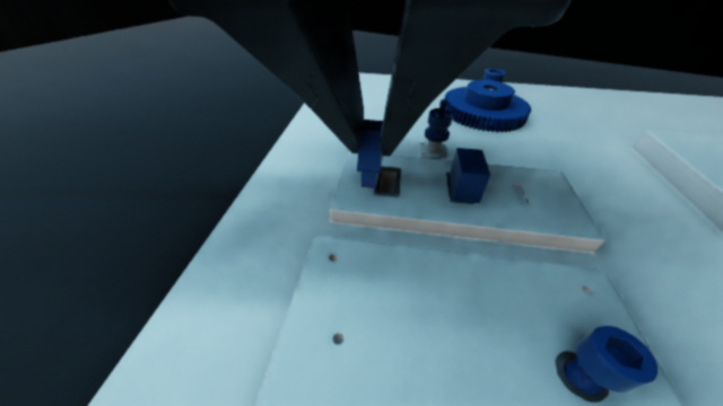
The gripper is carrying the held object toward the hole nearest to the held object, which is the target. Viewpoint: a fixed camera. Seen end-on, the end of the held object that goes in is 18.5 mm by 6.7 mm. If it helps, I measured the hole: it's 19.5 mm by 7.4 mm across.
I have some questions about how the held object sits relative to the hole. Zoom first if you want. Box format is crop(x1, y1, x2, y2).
crop(310, 100, 430, 220)
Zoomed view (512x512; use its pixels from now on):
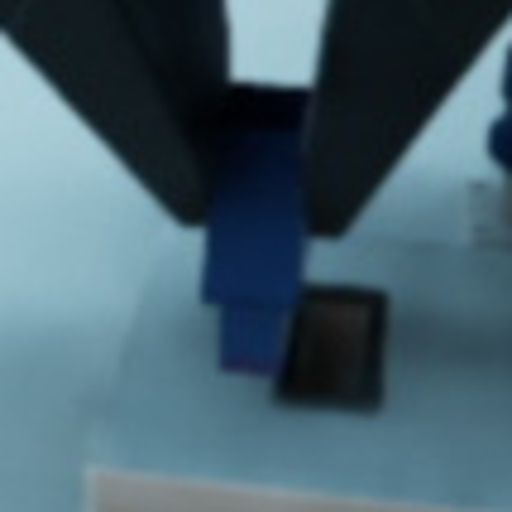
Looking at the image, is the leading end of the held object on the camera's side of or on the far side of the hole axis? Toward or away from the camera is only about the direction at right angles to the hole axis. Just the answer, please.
Camera's side
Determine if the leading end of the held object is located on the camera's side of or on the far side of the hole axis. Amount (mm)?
Camera's side, 5.8 mm
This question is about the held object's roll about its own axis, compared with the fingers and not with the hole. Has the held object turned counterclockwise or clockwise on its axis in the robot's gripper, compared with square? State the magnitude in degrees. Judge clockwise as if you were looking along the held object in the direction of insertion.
Clockwise, 1°
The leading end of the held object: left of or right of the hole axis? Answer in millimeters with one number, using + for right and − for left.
-8.4
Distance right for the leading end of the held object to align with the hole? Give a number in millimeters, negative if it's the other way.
8.4
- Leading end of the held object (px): x=261, y=323
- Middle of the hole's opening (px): x=333, y=343
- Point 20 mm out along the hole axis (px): x=348, y=195
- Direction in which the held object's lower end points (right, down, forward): [0.00, 0.74, 0.67]
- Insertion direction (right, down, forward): [-0.02, 0.74, 0.67]
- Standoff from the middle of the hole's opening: 6.6 mm
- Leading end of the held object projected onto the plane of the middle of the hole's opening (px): x=259, y=369
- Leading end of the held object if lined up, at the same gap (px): x=337, y=298
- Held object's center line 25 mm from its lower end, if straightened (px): x=272, y=116
